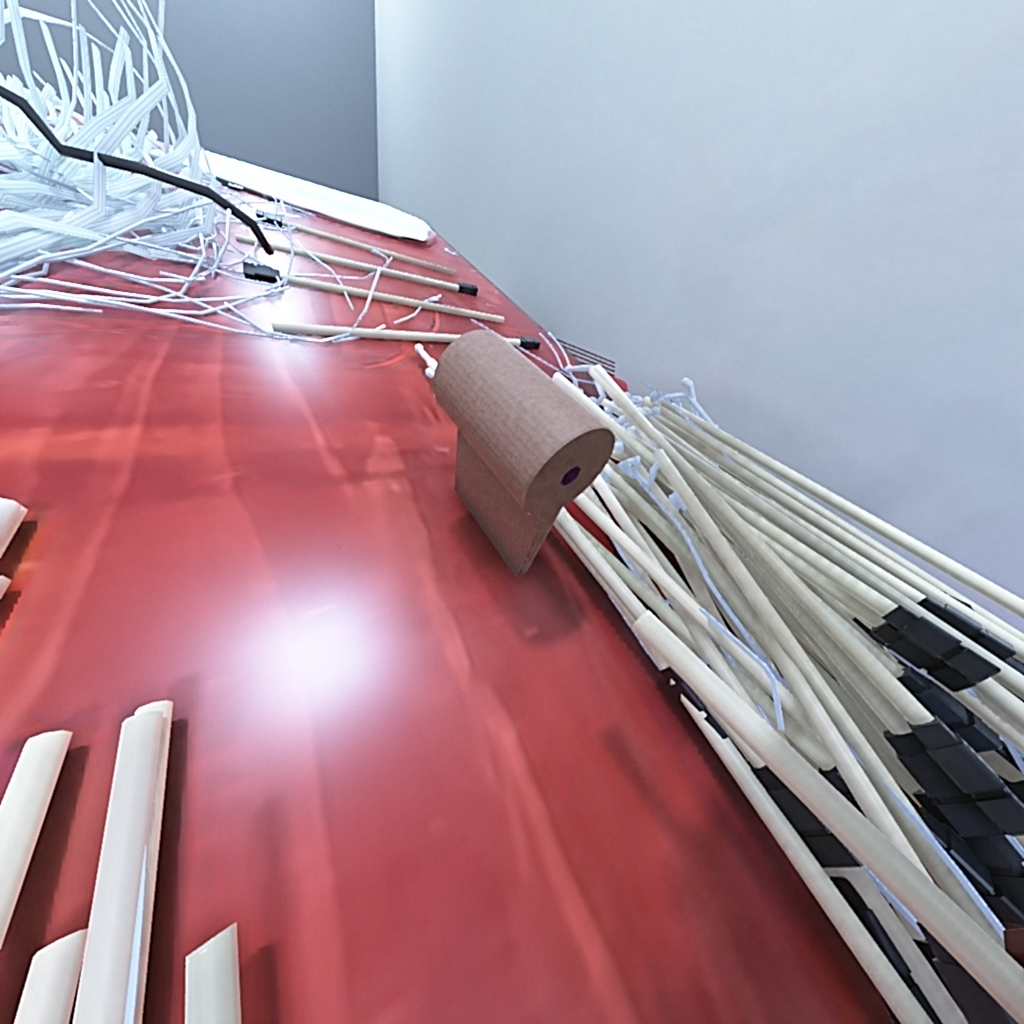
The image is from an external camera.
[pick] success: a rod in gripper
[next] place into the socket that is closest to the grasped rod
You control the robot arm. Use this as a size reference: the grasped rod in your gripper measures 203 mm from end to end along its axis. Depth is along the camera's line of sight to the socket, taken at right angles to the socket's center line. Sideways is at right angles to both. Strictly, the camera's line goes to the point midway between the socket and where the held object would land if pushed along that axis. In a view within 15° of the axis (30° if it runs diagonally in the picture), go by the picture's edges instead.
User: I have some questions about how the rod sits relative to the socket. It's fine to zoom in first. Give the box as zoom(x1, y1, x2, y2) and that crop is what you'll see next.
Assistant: zoom(460, 350, 810, 700)
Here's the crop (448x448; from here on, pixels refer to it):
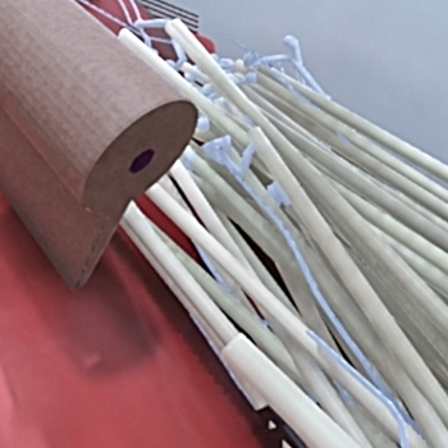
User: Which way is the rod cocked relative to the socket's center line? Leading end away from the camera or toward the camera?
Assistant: Away
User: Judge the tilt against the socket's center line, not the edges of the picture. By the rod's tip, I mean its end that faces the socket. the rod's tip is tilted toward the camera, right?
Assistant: no
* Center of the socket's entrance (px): (141, 161)
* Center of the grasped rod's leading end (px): (230, 343)
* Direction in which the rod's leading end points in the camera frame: [-0.59, -0.62, 0.52]
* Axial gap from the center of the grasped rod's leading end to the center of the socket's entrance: 35.1 mm
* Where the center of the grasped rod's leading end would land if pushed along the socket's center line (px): (103, 195)
